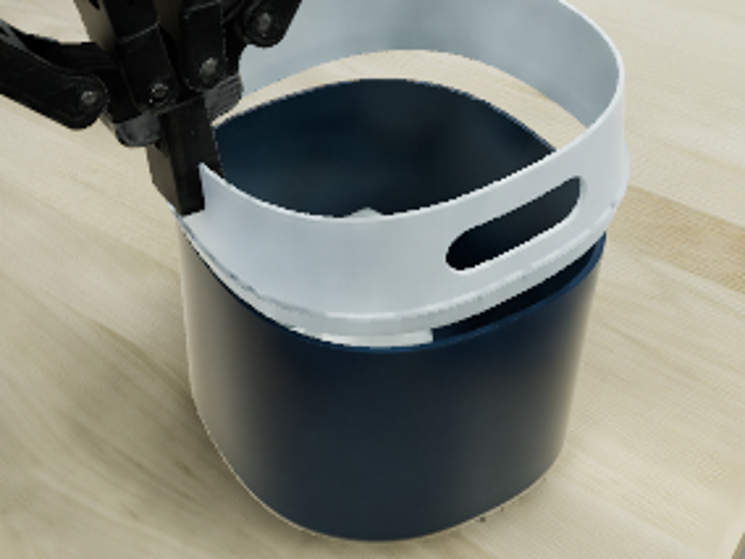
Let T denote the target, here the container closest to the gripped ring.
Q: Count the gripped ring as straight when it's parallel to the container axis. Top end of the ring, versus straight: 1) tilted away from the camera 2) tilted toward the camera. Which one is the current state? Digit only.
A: 2

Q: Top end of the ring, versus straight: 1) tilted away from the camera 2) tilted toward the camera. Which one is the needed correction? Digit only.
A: 1

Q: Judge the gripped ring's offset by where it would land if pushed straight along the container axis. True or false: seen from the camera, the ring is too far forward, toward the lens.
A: True

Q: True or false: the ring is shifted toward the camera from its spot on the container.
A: True

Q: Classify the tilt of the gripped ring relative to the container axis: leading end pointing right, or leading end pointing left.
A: Right

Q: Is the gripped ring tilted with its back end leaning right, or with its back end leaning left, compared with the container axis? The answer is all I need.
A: Left

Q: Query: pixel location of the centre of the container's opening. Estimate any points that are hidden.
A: x=382, y=194

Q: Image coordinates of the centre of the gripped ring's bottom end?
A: x=384, y=171

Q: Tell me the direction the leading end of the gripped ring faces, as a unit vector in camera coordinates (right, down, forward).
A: [0.14, 0.84, 0.53]

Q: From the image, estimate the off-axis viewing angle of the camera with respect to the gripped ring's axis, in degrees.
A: 51

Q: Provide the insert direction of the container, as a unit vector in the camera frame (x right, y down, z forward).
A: [0.04, 0.85, 0.53]

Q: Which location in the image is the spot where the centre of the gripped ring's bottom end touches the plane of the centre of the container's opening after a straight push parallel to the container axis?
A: x=381, y=235

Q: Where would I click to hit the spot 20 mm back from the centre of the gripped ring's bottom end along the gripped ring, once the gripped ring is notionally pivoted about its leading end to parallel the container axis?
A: x=386, y=119

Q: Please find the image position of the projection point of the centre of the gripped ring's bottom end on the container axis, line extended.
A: x=385, y=132
